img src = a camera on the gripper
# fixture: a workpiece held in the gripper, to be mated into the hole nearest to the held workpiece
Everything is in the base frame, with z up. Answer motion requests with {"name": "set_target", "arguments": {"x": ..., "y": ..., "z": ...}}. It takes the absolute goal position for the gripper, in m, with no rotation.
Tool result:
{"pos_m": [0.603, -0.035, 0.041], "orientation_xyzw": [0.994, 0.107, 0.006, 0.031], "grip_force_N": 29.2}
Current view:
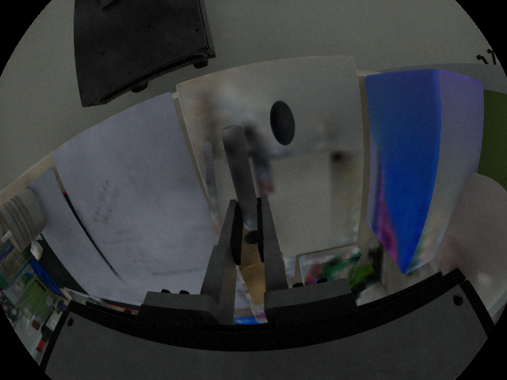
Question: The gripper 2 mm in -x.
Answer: {"name": "set_target", "arguments": {"x": 0.601, "y": -0.035, "z": 0.041}}
